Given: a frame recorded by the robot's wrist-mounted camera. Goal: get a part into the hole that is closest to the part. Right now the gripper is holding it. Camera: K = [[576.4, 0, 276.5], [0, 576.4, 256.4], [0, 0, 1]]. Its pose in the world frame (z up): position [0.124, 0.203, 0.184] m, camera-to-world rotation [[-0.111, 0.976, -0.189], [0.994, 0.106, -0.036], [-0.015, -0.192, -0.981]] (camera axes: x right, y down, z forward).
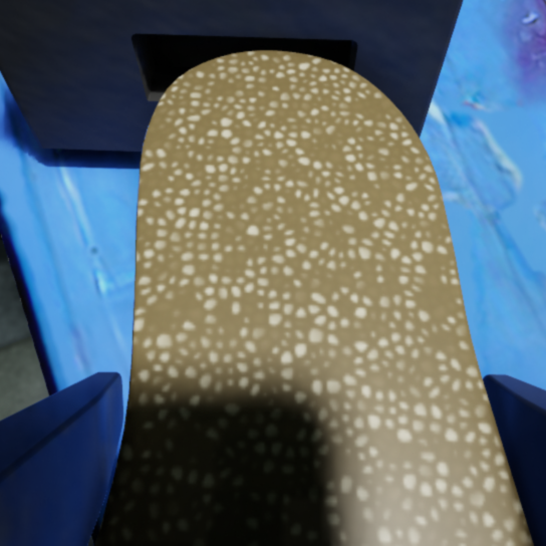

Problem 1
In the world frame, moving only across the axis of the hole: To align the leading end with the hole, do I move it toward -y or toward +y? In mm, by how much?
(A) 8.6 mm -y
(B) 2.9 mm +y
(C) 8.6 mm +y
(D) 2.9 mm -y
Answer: A
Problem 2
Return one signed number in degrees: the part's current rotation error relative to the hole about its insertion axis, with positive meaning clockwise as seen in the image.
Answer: 3
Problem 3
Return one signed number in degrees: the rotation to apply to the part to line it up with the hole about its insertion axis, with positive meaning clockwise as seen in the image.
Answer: -3
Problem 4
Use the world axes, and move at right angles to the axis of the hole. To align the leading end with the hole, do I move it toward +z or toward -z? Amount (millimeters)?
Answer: -z, 2.1 mm
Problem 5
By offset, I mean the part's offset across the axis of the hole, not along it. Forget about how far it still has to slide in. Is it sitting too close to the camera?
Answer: Yes
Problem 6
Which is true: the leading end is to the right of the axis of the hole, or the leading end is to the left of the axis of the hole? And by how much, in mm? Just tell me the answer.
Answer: Right, 8.4 mm
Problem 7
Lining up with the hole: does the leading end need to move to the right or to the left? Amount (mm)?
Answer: Left, 8.4 mm
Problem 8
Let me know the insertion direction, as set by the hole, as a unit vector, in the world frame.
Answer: [-0.94, -0.07, -0.33]
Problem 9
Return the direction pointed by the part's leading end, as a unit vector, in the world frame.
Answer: [-0.94, -0.09, -0.34]
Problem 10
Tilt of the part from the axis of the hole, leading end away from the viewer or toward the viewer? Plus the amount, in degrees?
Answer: 0 degrees
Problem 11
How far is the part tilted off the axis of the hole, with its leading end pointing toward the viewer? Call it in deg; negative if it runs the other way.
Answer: 0
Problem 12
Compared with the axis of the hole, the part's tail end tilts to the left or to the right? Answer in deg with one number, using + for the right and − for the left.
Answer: 1
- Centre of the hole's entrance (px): (245, 72)
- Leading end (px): (277, 75)
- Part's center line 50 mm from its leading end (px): (274, 236)
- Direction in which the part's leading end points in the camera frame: [0.02, -0.86, 0.51]
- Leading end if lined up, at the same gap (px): (245, 81)
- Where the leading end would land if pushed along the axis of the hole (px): (278, 67)
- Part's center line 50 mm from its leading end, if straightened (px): (268, 236)
